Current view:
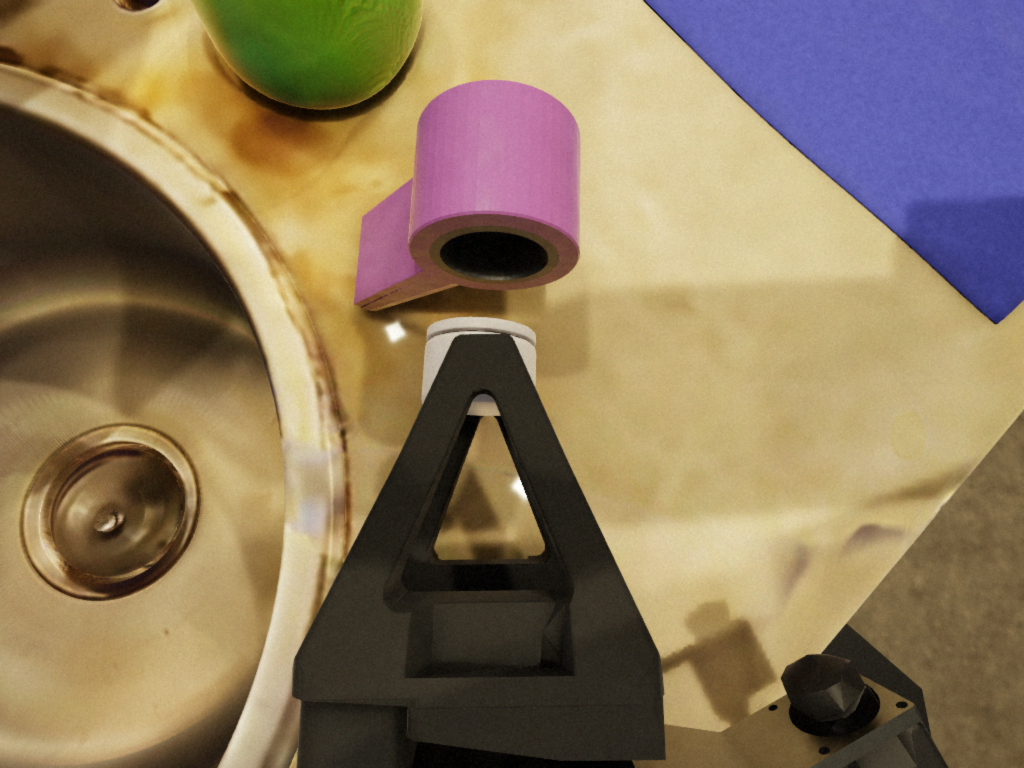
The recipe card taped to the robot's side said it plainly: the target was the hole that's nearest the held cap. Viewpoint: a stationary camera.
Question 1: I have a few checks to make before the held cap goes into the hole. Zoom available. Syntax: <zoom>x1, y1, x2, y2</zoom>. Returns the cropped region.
<zoom>320, 160, 630, 470</zoom>
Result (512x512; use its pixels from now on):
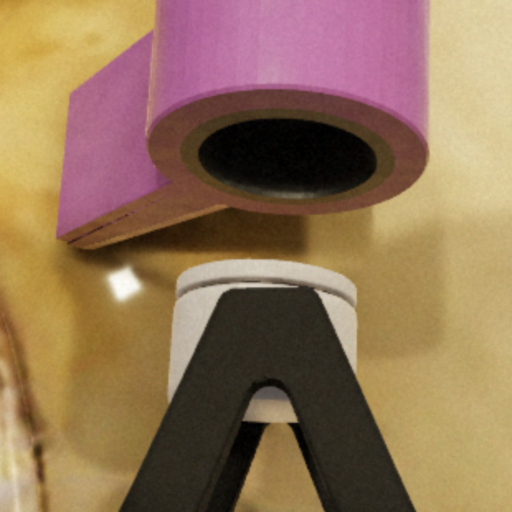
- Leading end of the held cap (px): (267, 287)
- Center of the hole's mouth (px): (288, 162)
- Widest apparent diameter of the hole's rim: 179 px
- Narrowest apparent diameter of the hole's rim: 80 px
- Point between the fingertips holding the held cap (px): (274, 318)
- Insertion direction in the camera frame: [0.03, -0.98, 0.19]
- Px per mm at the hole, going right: 5.6
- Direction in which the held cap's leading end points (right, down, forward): [0.03, -0.98, 0.19]
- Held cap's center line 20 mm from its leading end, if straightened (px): (262, 403)
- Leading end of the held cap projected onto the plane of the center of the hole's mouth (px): (272, 160)
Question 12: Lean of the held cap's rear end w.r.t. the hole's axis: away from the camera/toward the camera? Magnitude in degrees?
0 degrees
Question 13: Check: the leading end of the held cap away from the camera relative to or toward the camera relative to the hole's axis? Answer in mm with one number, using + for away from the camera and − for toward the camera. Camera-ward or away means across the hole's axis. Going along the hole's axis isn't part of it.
-1
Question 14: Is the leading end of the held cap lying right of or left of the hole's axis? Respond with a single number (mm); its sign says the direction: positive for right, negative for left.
-3
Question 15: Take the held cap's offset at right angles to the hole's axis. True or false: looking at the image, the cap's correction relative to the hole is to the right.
True
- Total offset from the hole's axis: 3 mm
